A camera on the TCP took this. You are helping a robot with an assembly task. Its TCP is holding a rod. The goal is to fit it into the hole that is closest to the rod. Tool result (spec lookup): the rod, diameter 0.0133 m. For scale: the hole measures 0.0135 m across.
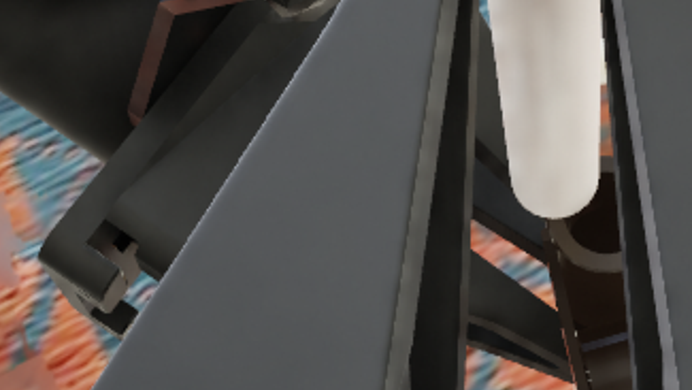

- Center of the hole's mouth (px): [606, 212]
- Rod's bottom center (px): [554, 175]
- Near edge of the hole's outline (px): [608, 254]
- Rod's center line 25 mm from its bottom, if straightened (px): [550, 110]
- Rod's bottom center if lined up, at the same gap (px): [606, 183]
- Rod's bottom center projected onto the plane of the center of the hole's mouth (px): [556, 205]
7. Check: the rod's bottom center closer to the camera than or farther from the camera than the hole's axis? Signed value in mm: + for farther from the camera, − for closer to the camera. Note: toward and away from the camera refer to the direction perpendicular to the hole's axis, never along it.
1
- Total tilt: 1°
